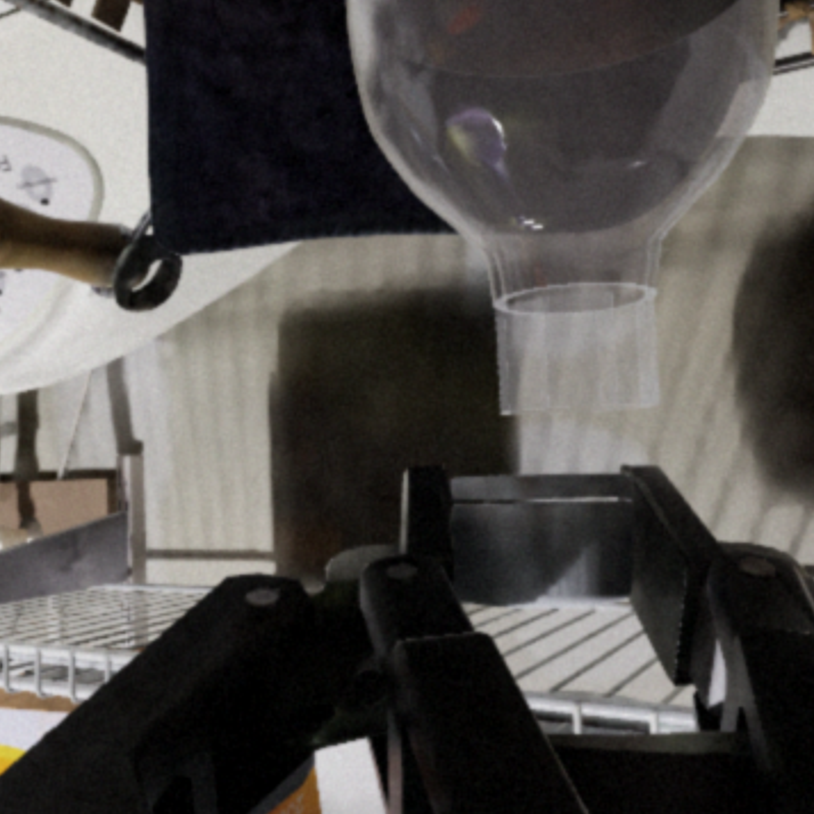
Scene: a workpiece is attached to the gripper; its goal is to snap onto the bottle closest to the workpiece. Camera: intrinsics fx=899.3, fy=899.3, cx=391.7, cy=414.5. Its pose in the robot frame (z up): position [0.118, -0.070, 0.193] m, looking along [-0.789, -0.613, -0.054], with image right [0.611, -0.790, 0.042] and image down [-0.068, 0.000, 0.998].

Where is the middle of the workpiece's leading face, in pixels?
(540, 476)
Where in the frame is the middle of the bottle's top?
(577, 410)
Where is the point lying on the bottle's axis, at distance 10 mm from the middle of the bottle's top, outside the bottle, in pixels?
(580, 471)
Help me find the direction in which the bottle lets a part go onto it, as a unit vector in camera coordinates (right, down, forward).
[-0.04, -1.00, 0.05]
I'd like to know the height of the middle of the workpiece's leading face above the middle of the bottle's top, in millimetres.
10.7
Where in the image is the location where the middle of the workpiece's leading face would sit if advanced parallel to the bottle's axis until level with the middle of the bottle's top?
(537, 414)
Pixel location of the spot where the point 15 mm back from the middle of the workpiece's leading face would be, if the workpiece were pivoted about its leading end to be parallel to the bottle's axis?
(545, 564)
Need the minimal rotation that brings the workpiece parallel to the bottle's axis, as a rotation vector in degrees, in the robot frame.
[2, -1, 0]
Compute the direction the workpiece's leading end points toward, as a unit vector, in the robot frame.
[-0.02, -0.04, -1.00]
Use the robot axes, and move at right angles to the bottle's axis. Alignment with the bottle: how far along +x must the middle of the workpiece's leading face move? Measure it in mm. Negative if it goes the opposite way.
9.1
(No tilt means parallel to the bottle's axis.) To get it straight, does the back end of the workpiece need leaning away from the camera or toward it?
Away from the camera
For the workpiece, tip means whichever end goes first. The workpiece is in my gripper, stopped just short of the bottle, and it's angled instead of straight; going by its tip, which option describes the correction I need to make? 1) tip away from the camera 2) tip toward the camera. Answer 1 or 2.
2
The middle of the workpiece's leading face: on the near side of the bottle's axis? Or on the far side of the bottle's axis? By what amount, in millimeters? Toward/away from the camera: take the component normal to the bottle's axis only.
Can't tell exactly from this view: probably between 2.0 mm to the far side and 30.0 mm to the far side. A closer look or another angle would help.
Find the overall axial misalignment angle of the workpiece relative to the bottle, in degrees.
2
